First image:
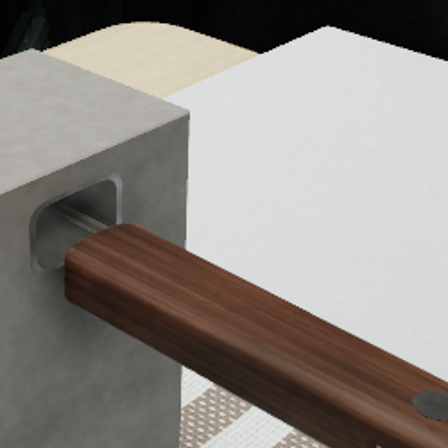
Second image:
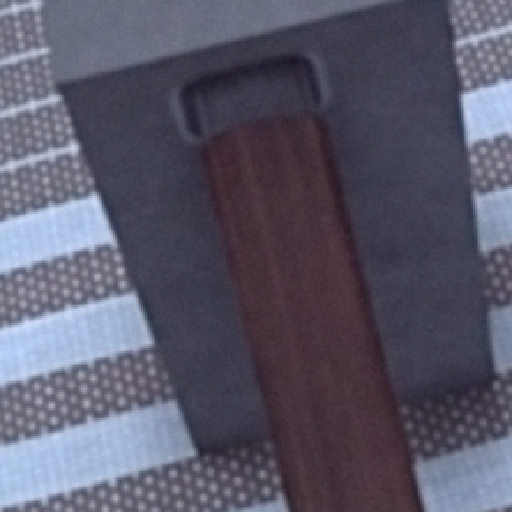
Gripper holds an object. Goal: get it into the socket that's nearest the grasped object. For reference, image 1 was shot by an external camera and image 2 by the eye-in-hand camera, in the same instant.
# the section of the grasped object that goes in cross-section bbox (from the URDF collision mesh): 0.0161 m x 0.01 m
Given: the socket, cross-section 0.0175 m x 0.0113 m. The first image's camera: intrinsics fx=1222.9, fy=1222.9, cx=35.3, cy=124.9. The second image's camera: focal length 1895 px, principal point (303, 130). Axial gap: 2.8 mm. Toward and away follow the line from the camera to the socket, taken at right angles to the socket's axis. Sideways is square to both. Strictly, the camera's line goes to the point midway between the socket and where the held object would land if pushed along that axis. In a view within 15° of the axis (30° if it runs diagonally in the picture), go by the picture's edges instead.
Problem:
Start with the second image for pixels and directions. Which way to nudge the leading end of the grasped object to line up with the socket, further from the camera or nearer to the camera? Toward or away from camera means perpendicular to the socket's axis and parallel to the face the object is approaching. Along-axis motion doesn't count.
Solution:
nearer
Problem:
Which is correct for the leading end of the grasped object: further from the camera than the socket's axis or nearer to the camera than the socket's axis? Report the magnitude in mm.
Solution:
further, 5.1 mm
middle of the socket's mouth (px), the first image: (77, 223)
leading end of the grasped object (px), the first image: (91, 256)
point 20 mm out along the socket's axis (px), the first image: (170, 271)
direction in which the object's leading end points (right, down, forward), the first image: [-0.66, -0.30, 0.69]
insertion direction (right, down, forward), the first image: [-0.66, -0.30, 0.69]
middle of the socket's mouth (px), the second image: (250, 97)
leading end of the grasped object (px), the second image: (263, 139)
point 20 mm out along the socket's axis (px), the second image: (280, 221)
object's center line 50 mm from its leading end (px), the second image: (348, 479)
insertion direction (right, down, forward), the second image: [-0.20, -0.74, 0.64]
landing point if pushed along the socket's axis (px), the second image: (259, 122)
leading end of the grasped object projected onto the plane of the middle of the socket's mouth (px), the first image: (79, 250)
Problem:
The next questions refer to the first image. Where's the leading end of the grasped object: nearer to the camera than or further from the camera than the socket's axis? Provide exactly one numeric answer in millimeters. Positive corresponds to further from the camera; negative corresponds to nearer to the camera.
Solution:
+3.6
